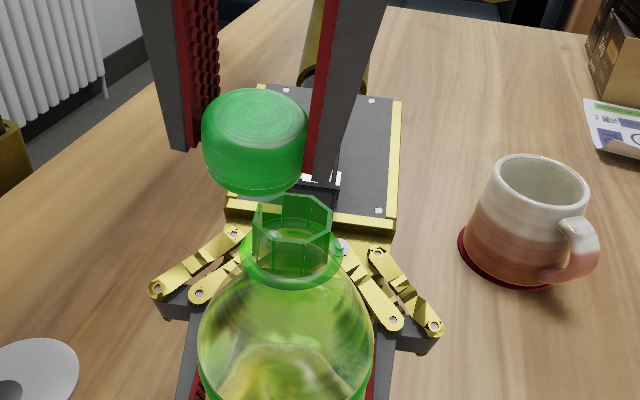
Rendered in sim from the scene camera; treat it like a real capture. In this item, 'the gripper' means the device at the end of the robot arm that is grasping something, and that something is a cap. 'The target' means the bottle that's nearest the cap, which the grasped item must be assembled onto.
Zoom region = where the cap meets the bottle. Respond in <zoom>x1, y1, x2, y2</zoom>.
<zoom>150, 70, 390, 310</zoom>
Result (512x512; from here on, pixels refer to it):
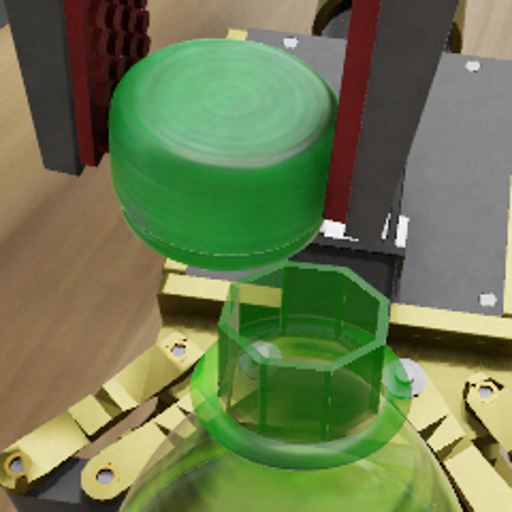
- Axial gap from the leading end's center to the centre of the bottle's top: 13.0 mm

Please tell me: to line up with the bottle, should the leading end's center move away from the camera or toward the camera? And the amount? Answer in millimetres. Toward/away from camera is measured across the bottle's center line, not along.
Toward, 8.5 mm

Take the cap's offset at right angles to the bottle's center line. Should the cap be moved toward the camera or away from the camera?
toward the camera
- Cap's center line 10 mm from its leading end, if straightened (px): (223, 133)
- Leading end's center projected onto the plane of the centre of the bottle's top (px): (224, 273)
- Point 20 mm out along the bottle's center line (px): (312, 191)
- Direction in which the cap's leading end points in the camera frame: [-0.14, 0.68, 0.72]
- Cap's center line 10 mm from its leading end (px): (227, 141)
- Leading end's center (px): (224, 197)
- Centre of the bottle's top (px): (305, 312)

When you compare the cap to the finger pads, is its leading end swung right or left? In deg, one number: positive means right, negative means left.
-0.4

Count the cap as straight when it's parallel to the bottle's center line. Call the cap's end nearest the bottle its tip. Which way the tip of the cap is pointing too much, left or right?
It points too much to the left.

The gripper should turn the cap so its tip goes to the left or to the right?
So the tip goes to the right.

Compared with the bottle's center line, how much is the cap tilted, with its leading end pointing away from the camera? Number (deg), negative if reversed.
9.6

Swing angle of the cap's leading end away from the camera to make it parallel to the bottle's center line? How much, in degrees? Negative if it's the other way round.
-9.6
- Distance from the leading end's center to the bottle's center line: 14.3 mm
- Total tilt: 10.1°
